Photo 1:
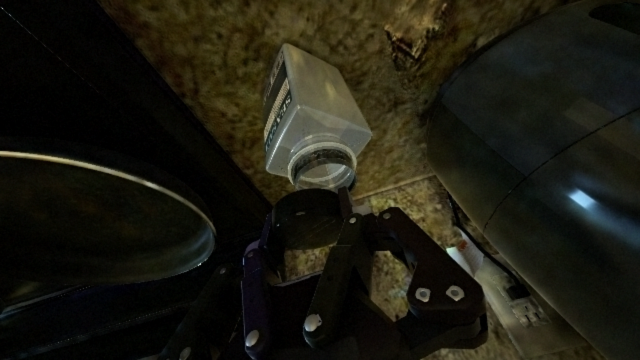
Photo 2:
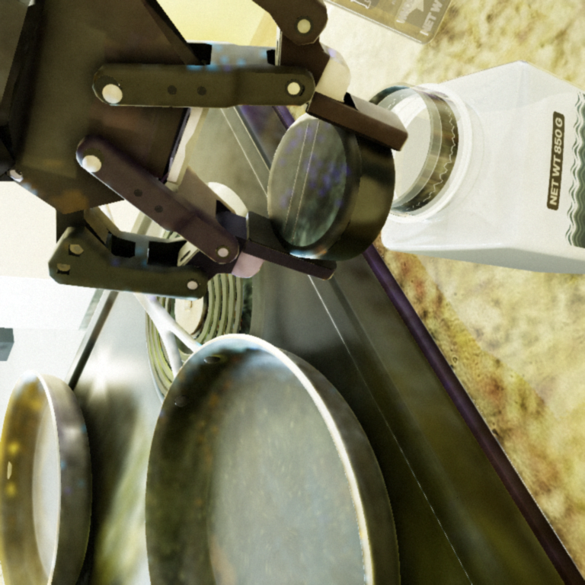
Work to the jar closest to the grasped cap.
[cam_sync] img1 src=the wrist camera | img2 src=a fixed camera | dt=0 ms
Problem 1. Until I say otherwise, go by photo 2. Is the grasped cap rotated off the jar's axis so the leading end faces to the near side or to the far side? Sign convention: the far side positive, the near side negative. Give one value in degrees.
-1
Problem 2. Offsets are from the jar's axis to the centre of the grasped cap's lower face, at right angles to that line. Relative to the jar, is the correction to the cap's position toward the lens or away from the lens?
Toward the lens
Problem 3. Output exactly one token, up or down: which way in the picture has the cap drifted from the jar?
down
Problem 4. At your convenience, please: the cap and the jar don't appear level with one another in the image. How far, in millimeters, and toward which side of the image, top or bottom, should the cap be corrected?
Toward the top, 20.0 mm
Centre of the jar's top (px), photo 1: [326, 185]
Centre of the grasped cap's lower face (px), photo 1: [309, 210]
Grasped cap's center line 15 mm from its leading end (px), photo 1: [311, 228]
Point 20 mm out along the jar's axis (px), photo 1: [332, 207]
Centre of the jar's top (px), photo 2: [385, 145]
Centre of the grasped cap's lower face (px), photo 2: [346, 190]
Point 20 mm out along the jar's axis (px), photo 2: [346, 134]
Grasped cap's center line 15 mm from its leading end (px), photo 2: [315, 184]
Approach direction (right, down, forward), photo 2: [0.80, 0.06, 0.59]
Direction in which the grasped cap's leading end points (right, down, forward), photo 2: [0.82, 0.05, 0.57]
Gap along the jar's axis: 11.7 mm
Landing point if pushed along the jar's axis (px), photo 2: [368, 195]
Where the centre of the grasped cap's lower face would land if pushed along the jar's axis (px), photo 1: [306, 198]
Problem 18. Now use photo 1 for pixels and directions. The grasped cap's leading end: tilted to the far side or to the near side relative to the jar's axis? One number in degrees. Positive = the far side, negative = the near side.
0
